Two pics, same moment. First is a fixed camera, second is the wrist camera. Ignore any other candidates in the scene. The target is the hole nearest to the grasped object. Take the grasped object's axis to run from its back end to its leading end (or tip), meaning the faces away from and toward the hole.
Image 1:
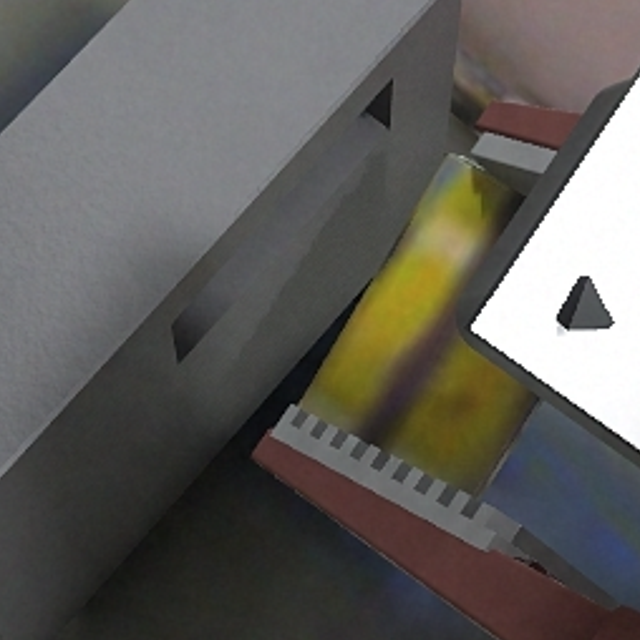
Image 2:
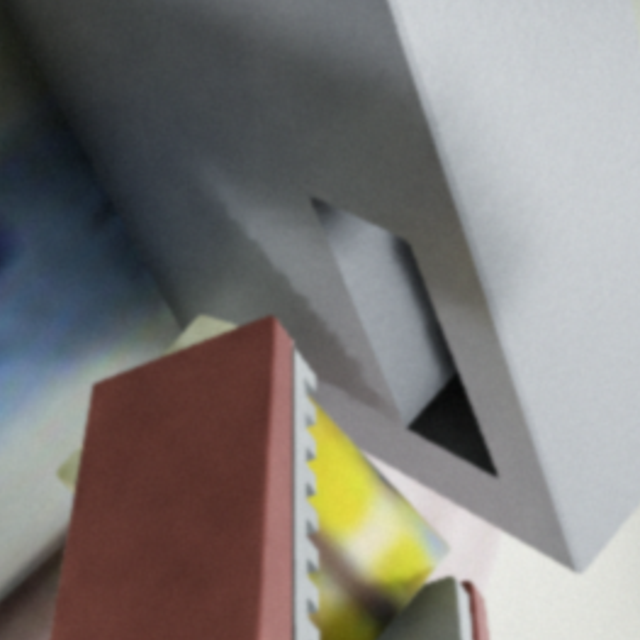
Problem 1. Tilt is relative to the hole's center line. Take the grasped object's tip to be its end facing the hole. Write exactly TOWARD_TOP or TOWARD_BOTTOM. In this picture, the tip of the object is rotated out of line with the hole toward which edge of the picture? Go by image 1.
TOWARD_BOTTOM
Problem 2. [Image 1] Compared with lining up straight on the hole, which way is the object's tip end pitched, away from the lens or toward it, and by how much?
Toward the lens, 4°
